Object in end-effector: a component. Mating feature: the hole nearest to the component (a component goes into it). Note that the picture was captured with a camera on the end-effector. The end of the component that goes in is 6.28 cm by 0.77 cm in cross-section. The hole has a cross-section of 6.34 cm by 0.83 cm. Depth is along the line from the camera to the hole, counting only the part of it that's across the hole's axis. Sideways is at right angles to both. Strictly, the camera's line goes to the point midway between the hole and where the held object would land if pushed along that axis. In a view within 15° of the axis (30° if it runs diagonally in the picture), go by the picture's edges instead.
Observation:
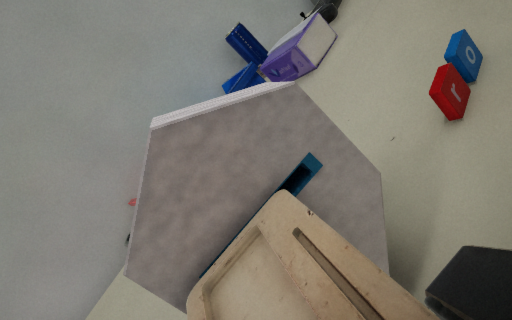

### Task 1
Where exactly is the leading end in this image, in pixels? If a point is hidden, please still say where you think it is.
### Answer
[239, 245]

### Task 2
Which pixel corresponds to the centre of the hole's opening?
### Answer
[261, 220]

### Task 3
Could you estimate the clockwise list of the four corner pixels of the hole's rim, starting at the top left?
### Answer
[302, 162], [314, 173], [221, 278], [207, 268]

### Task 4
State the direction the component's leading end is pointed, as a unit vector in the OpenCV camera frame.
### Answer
[-0.24, -0.19, 0.95]

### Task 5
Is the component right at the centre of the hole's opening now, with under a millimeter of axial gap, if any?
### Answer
no

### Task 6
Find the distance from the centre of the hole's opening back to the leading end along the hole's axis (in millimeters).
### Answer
4.9 mm

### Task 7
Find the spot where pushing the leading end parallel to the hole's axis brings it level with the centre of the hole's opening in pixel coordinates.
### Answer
[237, 240]

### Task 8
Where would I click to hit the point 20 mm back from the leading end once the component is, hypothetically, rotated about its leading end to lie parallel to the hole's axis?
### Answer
[250, 269]

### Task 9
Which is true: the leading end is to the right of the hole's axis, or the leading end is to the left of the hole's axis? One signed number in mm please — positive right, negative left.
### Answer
-13.9

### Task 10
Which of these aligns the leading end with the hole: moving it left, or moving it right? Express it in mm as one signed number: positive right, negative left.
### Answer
13.9

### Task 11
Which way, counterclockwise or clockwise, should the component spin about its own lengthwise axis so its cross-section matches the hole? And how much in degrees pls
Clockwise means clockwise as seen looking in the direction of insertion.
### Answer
clockwise, 1°

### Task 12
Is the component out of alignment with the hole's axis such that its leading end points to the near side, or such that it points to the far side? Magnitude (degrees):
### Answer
far side, 1°

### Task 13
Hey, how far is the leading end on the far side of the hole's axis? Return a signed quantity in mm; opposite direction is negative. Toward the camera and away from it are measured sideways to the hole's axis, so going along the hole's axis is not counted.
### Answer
2.0
